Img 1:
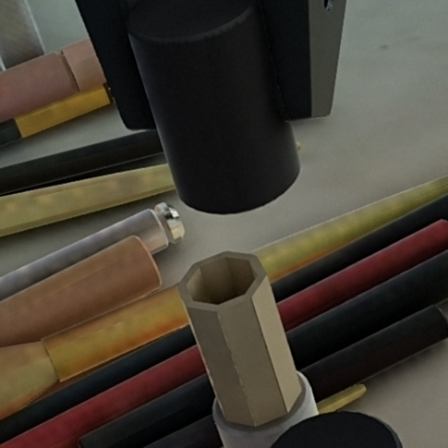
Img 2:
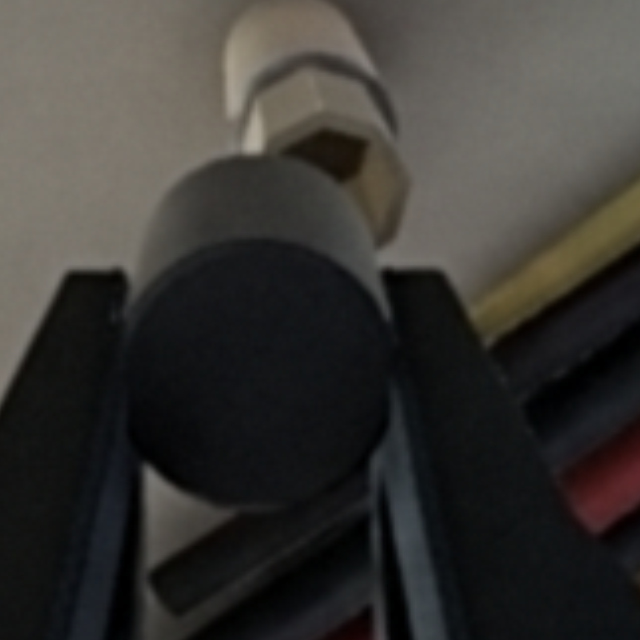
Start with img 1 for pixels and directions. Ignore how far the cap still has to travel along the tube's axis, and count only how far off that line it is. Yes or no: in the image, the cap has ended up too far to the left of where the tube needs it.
No
